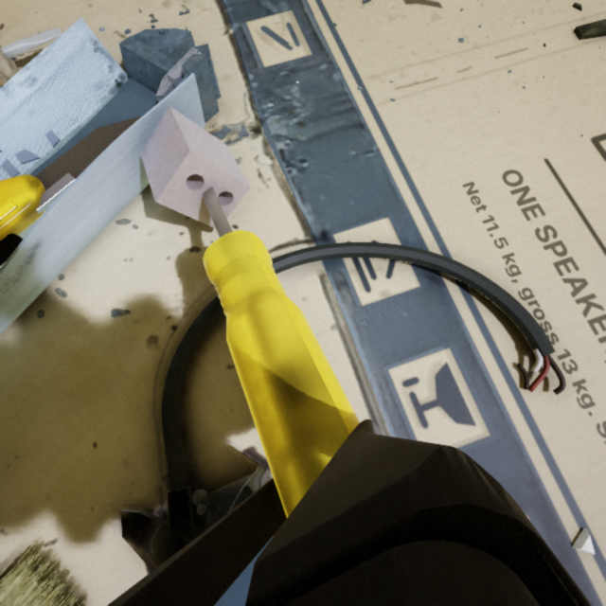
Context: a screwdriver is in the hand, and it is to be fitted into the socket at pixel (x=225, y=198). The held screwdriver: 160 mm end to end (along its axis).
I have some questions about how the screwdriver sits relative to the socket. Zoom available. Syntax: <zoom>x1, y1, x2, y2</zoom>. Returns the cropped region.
<zoom>150, 150, 250, 250</zoom>
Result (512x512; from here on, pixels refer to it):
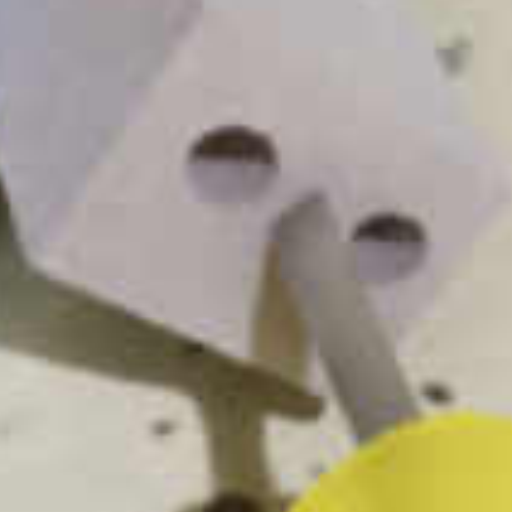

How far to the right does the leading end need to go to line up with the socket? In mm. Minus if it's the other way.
6.3

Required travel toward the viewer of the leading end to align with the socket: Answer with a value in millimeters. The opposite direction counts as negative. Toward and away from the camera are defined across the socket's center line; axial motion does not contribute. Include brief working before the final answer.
Leading end at (294, 209), socket at (386, 250)
Gap along the axis ≈ 0.3 mm
Pushed straight in, it lands at (293, 207)
Its miss has a component of 77.0 px toward the viewer
Scale that way ≈ 8.91 px/mm
Offset = 77.0 / 8.91 = 8.6 mm
Final answer: -8.6

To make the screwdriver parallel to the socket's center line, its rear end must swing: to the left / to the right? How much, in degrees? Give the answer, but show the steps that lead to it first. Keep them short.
Leading end at (294, 209)
30 mm back along its center line: (378, 405)
If it were straight, that would be at (384, 405)
The difference has a component of 5.1 px to the left
At about 11.73 px/mm, that's 5.1 / 11.73 = 0.4 mm
Its rear end leans asin(0.4 / 30) = 1° that way, so its leading end points to the right
Final answer: 1° right

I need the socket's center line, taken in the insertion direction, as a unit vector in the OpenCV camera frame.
[-0.41, -0.74, 0.54]

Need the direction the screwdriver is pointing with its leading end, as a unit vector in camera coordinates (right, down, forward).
[-0.39, -0.74, 0.55]
